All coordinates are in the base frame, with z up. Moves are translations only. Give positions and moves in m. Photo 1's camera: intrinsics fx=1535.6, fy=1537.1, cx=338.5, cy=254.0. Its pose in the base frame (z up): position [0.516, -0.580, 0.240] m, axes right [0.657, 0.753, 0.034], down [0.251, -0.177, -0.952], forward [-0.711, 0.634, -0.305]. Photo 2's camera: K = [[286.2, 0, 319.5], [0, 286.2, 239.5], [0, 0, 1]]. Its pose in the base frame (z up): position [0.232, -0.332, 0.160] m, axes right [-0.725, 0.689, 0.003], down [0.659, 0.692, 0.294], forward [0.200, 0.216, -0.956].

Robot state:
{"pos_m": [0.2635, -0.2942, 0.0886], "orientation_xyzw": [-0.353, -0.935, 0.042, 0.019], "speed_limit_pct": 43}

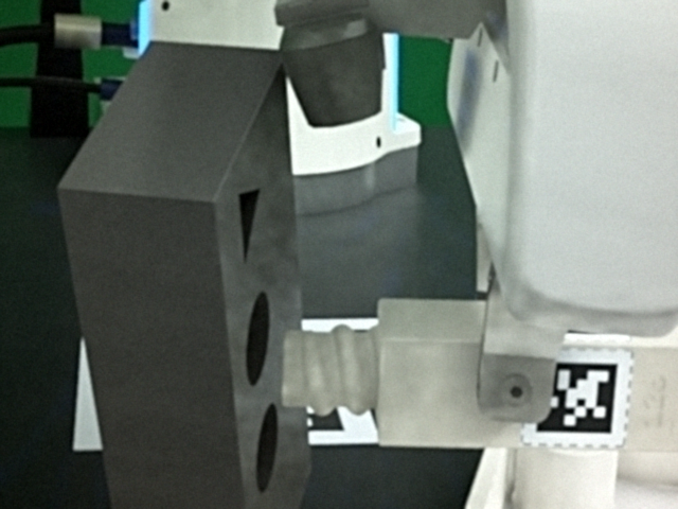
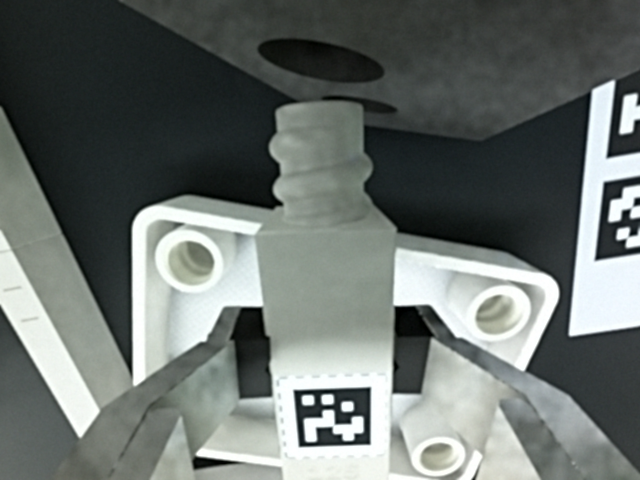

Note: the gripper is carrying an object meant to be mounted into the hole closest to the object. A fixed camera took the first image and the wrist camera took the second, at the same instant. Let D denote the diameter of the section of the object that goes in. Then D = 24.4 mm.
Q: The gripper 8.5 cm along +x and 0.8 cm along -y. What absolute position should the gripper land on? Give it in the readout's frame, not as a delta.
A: [0.3485, -0.3022, 0.0886]

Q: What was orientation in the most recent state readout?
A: [-0.353, -0.935, 0.042, 0.019]

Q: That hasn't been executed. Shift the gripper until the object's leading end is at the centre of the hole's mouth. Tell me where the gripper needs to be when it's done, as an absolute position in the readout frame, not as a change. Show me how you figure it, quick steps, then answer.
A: Now at [0.2635, -0.2942, 0.0886]
Move by [-0.0051, -0.0047, 0.0078]
x: 0.2635 - 0.0051 = 0.2584
y: -0.2942 - 0.0047 = -0.2989
z: 0.0886 + 0.0078 = 0.0964
Answer: [0.2584, -0.2989, 0.0964]
